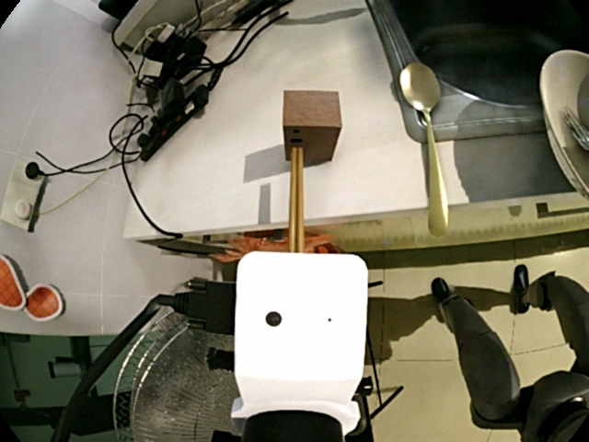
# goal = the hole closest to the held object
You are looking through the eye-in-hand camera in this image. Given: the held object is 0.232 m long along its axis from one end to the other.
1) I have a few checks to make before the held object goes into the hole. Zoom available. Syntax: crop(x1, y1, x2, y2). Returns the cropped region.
crop(250, 110, 350, 210)
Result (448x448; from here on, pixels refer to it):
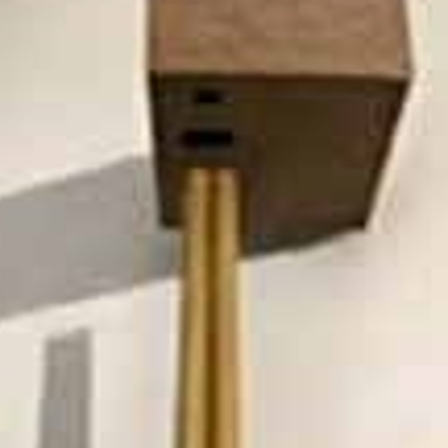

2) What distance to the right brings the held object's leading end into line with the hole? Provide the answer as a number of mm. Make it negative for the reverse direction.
-0.7

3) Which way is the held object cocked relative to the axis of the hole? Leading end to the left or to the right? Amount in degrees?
0°

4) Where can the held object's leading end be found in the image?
[210, 174]

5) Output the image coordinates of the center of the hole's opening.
[207, 138]

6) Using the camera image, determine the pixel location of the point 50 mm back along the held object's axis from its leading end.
[208, 399]

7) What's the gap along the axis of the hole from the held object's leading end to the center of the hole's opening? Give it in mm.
8.5 mm

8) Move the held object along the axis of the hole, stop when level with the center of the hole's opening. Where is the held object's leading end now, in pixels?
[210, 140]

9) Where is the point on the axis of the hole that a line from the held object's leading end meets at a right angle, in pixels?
[207, 172]

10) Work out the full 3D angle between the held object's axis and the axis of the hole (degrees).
1°
